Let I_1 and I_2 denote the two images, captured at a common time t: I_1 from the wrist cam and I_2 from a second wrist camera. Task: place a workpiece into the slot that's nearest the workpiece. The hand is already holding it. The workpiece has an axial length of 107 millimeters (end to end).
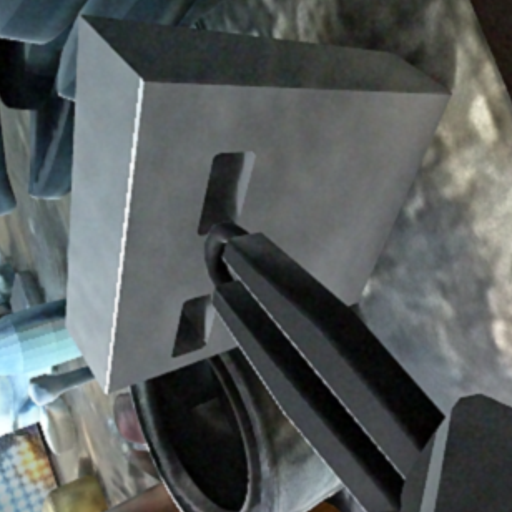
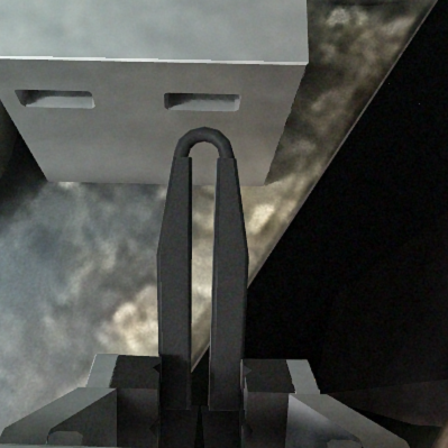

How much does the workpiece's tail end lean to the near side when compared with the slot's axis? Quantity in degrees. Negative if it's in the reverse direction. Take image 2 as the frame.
0

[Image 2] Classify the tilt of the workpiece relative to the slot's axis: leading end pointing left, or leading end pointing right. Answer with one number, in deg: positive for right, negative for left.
0

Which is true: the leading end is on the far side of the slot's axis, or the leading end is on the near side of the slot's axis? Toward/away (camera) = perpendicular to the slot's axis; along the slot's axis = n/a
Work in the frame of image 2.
near side

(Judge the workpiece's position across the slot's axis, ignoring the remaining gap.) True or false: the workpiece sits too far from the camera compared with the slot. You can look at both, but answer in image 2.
False
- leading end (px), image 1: (209, 236)
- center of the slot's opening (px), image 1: (226, 194)
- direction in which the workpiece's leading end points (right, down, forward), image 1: [-0.66, -0.61, 0.44]
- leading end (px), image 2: (204, 126)
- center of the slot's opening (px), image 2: (202, 102)
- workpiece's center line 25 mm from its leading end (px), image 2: (203, 219)
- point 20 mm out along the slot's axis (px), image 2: (200, 168)
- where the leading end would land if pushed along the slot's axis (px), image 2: (205, 82)
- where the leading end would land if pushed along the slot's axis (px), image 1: (177, 198)
